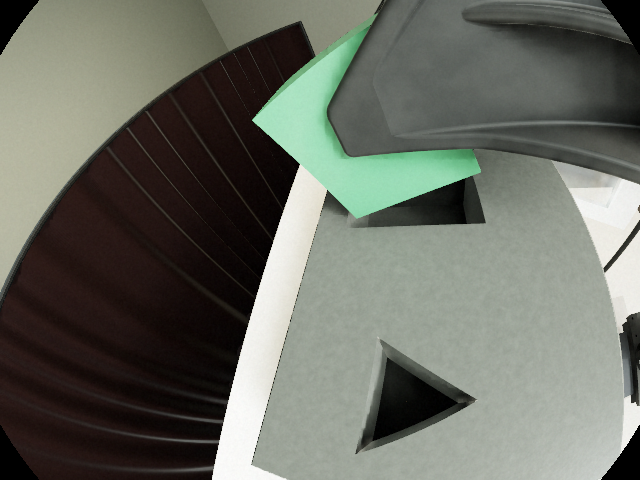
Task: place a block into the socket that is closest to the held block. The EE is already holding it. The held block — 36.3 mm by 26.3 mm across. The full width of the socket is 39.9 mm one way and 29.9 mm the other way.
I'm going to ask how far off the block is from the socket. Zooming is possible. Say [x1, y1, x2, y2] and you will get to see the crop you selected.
[260, 0, 550, 290]
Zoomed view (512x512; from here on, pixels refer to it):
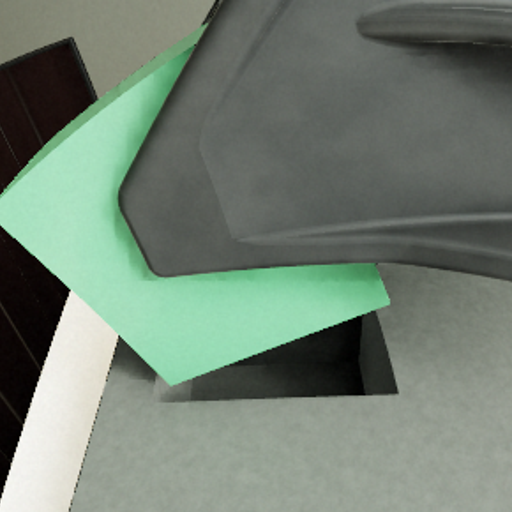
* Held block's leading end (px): (268, 291)
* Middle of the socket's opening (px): (271, 332)
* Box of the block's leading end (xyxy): [170, 209, 390, 386]
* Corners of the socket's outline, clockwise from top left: (172, 292), (365, 278), (399, 394), (150, 403)
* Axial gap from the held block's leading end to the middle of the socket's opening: 8.8 mm
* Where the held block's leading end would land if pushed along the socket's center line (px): (272, 331)
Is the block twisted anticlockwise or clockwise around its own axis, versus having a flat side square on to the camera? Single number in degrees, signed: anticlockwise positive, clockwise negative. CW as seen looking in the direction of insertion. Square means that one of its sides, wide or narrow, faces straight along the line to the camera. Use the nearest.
-17
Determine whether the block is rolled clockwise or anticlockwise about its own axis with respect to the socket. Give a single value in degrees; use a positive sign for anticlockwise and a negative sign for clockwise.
0
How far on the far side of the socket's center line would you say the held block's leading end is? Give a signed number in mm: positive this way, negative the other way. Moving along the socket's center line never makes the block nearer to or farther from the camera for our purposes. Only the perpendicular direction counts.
0.3
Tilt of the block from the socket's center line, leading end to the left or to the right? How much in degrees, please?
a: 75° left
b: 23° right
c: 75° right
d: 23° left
b
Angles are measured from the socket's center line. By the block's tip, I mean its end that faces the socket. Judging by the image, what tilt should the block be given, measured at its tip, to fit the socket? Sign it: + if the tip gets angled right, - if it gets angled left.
-23°
